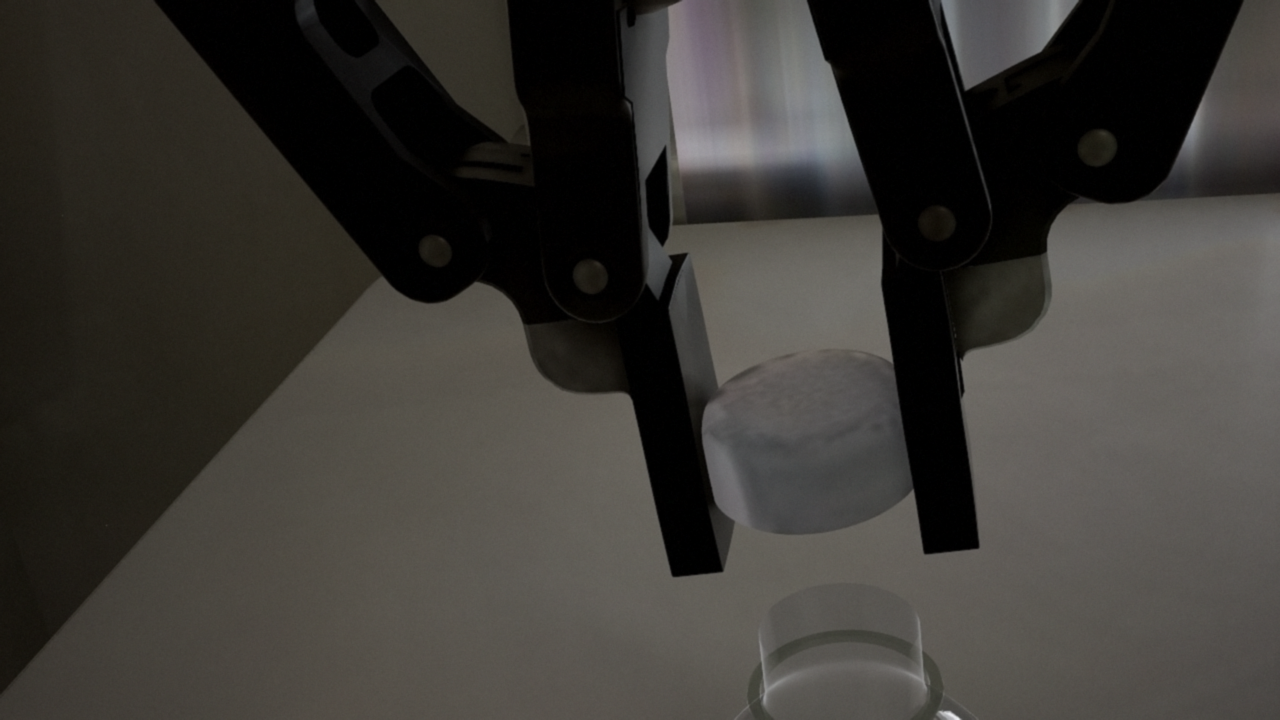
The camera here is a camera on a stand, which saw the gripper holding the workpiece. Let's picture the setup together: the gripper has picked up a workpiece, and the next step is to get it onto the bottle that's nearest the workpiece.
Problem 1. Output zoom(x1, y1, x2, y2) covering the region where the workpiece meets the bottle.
zoom(550, 180, 1090, 720)
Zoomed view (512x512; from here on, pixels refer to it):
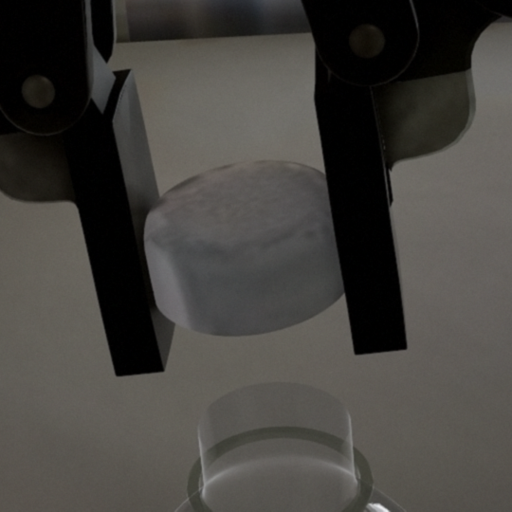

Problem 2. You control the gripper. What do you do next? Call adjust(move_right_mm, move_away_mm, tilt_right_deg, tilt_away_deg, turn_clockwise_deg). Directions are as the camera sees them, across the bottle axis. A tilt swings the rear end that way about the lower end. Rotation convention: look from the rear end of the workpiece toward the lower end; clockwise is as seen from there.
adjust(0.8, 2.5, 5, 3, 0)

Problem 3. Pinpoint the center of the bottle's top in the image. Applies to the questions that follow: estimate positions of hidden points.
(273, 424)

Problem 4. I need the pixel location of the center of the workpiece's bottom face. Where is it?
(254, 277)

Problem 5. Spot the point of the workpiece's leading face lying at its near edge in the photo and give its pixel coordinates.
(260, 336)

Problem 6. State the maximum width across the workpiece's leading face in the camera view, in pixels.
207 px

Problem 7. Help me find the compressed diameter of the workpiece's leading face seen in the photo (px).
110 px

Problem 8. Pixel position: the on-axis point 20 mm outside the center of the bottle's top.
(262, 306)

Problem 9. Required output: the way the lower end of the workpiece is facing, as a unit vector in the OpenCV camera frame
[0.22, 0.87, 0.45]

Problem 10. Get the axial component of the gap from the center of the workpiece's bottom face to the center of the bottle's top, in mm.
26.2 mm

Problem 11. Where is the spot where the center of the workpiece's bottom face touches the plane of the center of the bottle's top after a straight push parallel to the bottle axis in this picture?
(269, 434)
